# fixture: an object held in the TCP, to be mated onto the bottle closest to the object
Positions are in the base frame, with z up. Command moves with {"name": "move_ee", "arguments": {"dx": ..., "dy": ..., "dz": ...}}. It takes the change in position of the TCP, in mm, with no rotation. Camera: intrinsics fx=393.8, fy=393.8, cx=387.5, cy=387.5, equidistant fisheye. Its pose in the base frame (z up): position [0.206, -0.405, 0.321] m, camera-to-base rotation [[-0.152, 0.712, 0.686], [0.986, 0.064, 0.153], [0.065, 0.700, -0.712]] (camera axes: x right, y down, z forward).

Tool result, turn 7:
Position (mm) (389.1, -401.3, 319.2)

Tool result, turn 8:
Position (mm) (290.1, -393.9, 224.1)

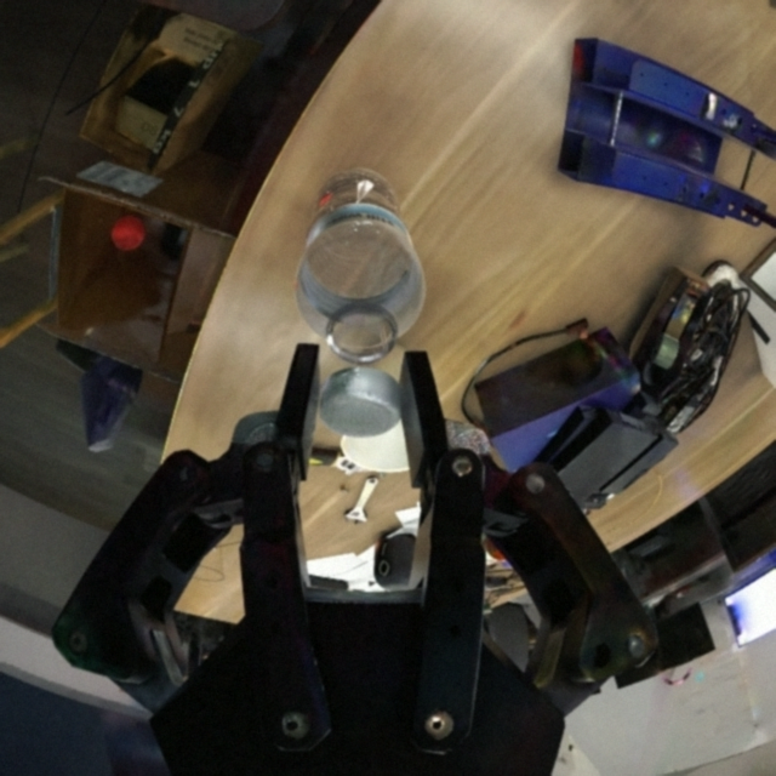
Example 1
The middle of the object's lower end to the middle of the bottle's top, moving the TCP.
{"name": "move_ee", "arguments": {"dx": 4.1, "dy": 0.9, "dz": -27.7}}
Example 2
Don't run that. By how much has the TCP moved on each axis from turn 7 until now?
(-99.0, 7.4, -95.1)
